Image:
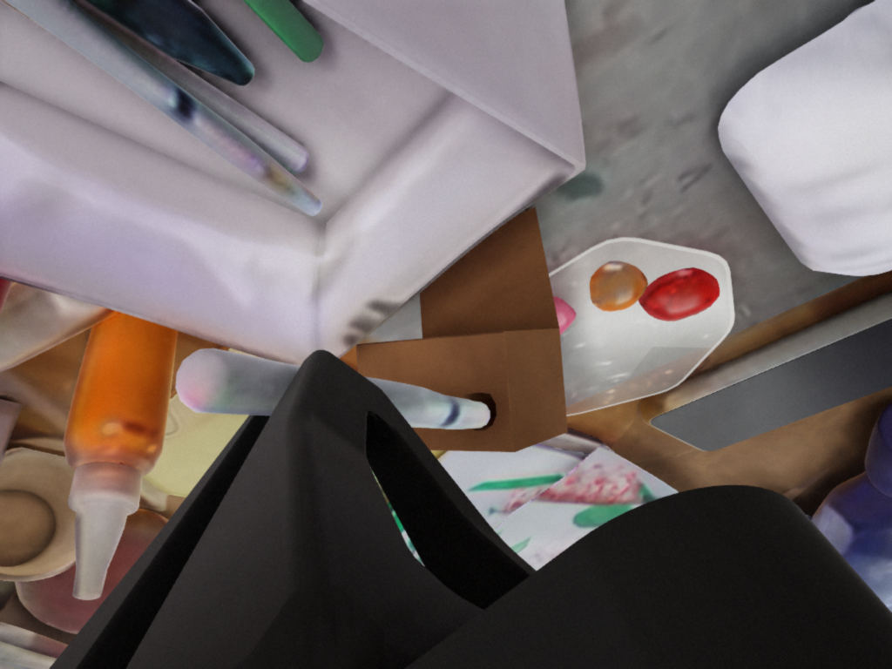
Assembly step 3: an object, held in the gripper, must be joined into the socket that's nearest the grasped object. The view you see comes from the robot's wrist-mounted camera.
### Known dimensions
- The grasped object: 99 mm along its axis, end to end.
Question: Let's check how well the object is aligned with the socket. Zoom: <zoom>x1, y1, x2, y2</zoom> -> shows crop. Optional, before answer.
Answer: <zoom>390, 320, 560, 490</zoom>
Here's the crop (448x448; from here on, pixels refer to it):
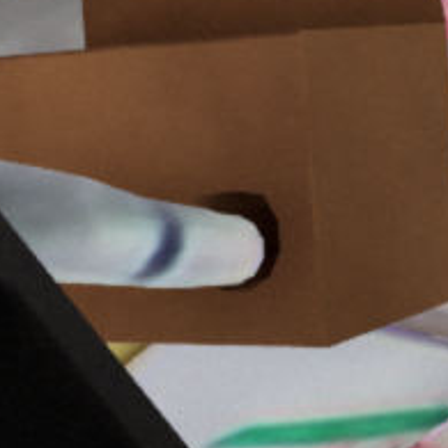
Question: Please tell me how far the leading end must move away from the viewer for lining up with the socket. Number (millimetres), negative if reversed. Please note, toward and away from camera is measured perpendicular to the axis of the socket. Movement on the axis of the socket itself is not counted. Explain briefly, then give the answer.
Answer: Leading end at (237, 250), socket at (232, 236)
Gap along the axis ≈ 7.3 mm
Pushed straight in, it lands at (274, 240)
Its miss has a component of 39.9 px toward the viewer
Scale that way ≈ 8.53 px/mm
Offset = 39.9 / 8.53 = 4.7 mm
So: 4.7
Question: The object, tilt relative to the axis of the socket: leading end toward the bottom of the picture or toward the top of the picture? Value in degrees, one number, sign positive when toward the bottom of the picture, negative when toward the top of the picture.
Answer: 8
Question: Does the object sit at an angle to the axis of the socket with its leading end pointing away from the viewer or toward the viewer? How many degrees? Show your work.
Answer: Leading end at (237, 250)
30 mm back along its center line: (104, 234)
If it were straight, that would be at (54, 296)
The difference has a component of 57.9 px toward the viewer
At about 9.85 px/mm, that's 57.9 / 9.85 = 5.9 mm
Its rear end leans asin(5.9 / 30) = 11° that way, so its leading end points away from the viewer
So: Away, 11 deg
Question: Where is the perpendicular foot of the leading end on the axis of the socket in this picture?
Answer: (194, 245)
